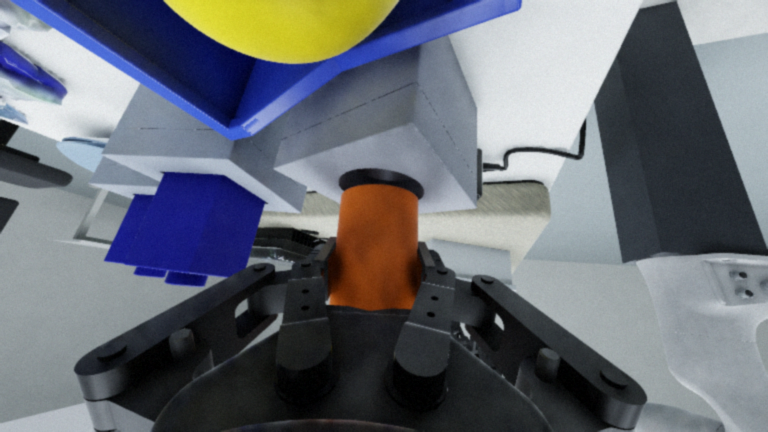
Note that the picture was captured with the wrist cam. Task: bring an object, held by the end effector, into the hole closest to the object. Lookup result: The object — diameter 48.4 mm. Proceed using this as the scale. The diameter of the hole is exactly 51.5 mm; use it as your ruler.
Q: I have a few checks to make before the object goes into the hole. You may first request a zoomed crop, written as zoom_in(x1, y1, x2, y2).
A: zoom_in(280, 130, 470, 320)
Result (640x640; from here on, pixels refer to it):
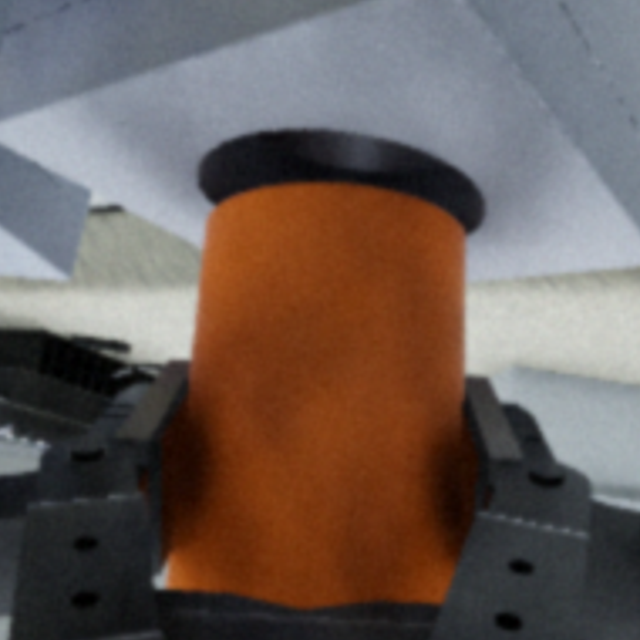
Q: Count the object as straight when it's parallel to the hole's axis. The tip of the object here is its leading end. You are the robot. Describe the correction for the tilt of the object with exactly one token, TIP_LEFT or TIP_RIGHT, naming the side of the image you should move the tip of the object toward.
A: TIP_RIGHT
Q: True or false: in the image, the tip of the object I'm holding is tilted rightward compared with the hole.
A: False
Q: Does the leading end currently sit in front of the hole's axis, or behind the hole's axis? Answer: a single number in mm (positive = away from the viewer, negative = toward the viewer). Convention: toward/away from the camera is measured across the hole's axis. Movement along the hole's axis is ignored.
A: +5
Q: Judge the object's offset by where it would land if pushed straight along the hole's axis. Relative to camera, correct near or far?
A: Near
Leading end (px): [336, 235]
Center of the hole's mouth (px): [340, 202]
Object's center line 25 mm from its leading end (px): [328, 366]
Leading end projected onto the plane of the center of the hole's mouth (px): [339, 212]
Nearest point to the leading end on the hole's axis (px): [337, 225]
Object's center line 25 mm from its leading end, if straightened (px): [318, 364]
